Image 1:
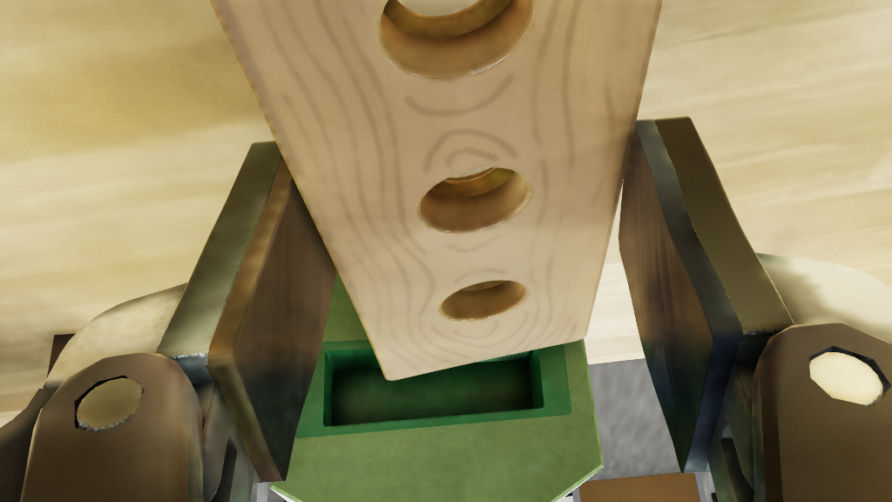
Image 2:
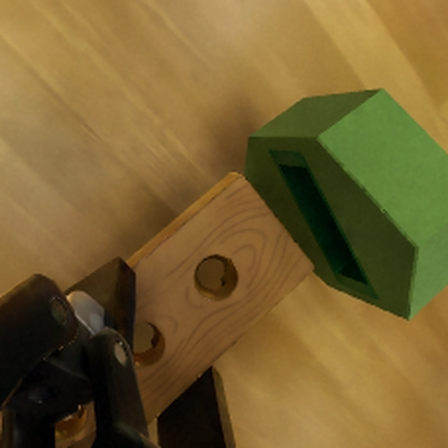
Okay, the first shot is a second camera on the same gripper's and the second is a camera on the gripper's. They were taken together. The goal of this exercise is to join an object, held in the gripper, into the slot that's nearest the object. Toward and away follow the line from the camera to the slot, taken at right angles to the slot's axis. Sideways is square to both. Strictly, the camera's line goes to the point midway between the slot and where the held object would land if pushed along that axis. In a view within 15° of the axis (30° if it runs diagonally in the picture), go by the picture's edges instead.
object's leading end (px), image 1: [483, 340]
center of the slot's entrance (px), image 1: [433, 381]
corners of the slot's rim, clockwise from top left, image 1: [324, 350], [536, 339], [546, 413], [323, 426]
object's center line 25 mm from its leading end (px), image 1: [477, 285]
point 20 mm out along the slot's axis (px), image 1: [434, 351]
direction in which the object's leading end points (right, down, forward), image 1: [0.09, 0.49, 0.87]
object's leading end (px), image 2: [276, 216]
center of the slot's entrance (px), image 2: [323, 224]
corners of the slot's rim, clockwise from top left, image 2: [278, 164], [308, 167], [368, 285], [336, 273]
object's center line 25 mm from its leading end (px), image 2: [220, 267]
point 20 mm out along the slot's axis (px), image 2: [278, 260]
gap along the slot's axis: 11.3 mm
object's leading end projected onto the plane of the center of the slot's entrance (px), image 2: [301, 197]
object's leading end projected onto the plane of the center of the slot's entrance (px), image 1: [479, 358]

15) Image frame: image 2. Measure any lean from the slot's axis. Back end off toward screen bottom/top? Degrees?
Toward screen bottom, 4°

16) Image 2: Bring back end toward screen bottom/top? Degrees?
Toward screen top, 4°

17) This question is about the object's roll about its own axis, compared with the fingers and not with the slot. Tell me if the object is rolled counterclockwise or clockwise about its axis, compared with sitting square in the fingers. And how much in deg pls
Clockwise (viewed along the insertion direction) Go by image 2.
9° counterclockwise

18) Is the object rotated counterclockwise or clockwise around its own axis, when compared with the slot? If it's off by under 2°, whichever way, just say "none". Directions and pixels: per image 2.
counterclockwise

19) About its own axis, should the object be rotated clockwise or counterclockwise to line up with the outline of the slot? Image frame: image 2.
clockwise

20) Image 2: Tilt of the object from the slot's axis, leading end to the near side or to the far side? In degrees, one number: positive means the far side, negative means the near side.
-6

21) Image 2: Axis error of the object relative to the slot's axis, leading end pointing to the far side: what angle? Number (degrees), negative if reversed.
-6
